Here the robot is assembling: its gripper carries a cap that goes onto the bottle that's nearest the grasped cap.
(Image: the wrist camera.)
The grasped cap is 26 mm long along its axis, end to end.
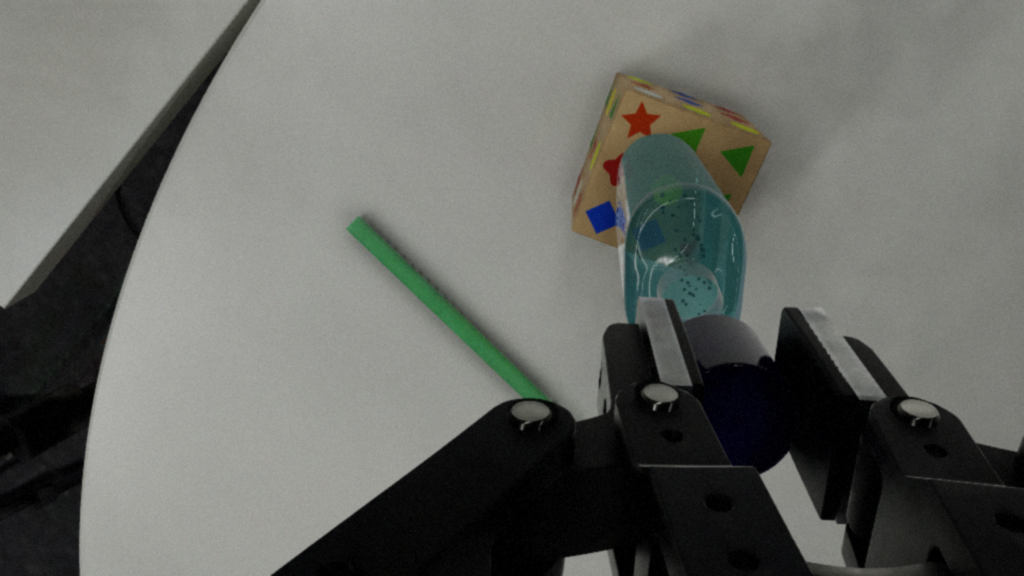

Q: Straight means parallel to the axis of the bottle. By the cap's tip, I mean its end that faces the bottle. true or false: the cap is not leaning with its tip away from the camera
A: false
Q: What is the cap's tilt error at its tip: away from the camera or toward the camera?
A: The tip is off by 2° away from the camera.
